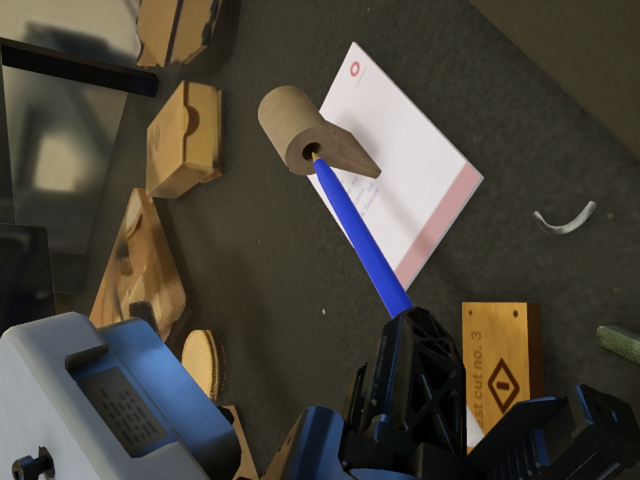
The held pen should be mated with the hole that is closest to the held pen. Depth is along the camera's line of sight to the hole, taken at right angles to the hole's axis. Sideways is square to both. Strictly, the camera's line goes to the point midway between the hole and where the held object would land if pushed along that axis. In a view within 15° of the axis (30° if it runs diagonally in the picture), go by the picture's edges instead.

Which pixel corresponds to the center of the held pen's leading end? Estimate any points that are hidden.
(312, 152)

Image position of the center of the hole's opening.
(312, 151)

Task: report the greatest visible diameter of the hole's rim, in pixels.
22

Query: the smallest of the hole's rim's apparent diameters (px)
17

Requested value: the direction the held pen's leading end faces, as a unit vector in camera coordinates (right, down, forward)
[-0.30, -0.63, 0.72]

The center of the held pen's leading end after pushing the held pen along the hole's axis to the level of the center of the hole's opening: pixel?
(312, 152)

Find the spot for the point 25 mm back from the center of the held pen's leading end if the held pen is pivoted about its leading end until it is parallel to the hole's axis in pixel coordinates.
(333, 182)

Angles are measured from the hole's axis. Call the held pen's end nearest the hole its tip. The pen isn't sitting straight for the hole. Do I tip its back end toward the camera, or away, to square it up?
Away

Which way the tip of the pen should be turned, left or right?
It should be turned to the left.
